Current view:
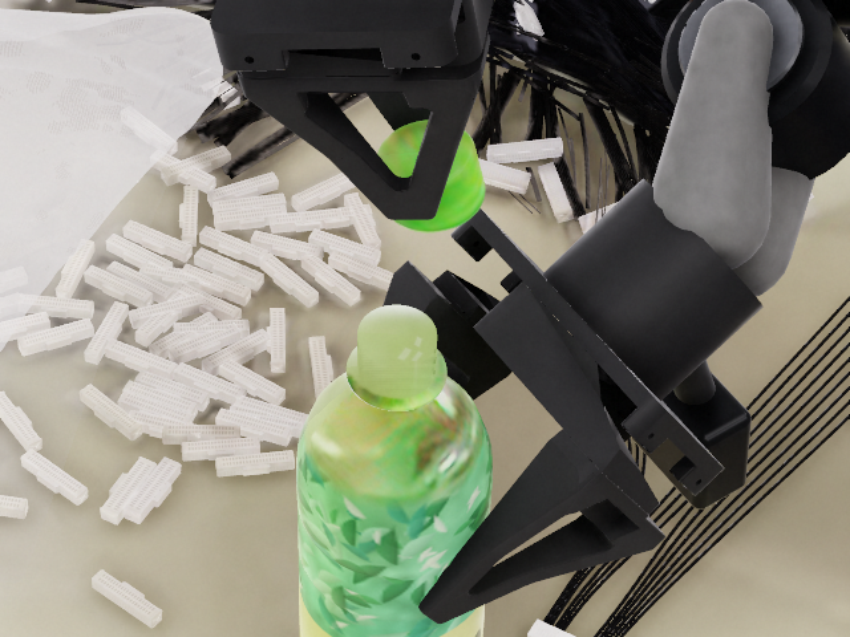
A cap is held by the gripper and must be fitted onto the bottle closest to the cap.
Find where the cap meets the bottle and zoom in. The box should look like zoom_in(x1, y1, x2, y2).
zoom_in(270, 80, 610, 420)
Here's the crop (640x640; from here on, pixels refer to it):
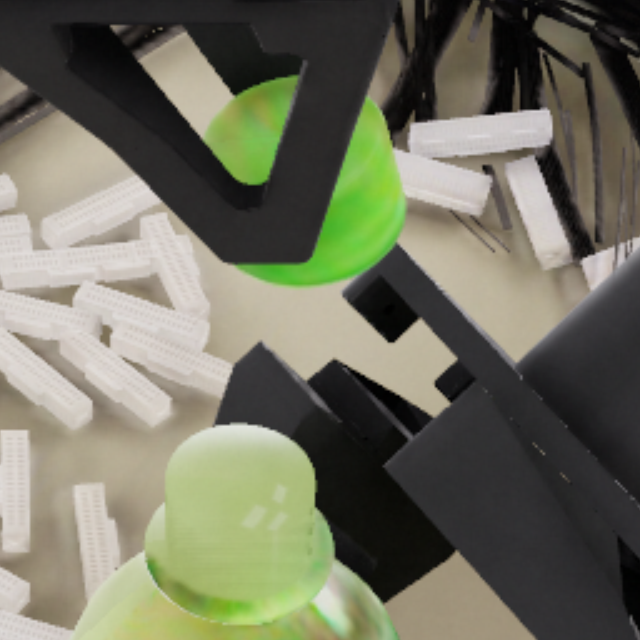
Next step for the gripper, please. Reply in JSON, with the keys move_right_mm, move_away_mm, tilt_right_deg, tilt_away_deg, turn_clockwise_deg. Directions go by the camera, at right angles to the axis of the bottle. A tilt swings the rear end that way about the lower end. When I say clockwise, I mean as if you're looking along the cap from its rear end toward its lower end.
{"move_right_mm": -9.5, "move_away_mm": -14.7, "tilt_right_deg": 11, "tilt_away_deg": -2, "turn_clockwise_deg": 0}
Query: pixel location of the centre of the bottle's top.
(240, 479)
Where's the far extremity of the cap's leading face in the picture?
(316, 157)
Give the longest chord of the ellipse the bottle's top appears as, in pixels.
150 px
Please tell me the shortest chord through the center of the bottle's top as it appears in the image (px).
111 px
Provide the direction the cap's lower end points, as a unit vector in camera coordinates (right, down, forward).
[0.16, 0.69, 0.70]
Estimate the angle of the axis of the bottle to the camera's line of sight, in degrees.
42°
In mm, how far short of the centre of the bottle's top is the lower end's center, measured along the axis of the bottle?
44 mm
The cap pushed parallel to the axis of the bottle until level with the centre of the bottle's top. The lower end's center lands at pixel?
(302, 415)
